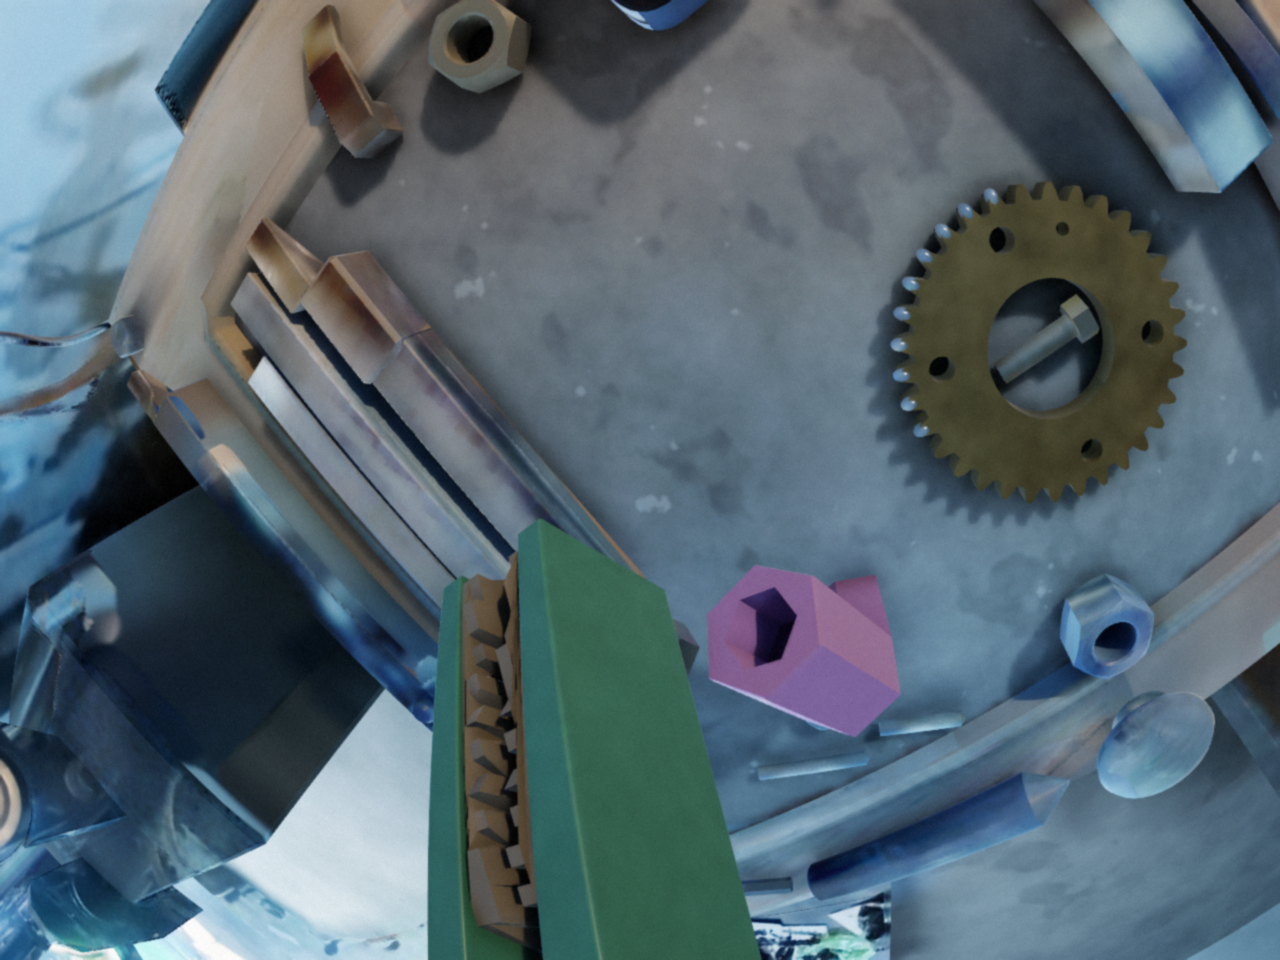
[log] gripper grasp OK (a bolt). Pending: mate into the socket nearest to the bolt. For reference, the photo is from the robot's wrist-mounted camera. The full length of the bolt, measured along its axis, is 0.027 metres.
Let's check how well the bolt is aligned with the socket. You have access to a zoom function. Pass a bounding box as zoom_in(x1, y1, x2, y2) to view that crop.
zoom_in(570, 530, 880, 840)
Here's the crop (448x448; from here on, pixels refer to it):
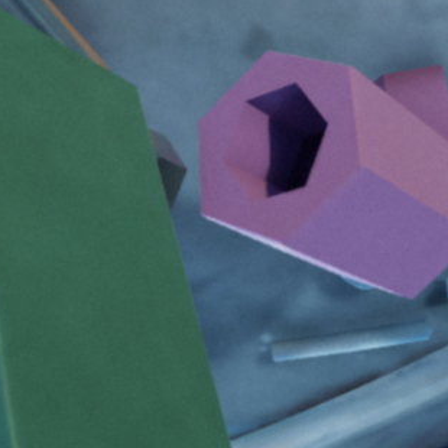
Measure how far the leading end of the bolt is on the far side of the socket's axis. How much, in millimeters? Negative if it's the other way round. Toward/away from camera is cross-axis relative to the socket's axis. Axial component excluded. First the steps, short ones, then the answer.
Leading end at (147, 182), socket at (273, 142)
Gap along the axis ≈ 23.3 mm
Pushed straight in, it lands at (260, 233)
Its miss has a component of 31.3 px to the near side
Scale that way ≈ 6.0 px/mm
Offset = 31.3 / 6.0 = 5.2 mm
Final answer: -5.2
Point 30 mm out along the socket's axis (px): (129, 56)
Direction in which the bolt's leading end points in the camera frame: [0.65, 0.46, 0.60]
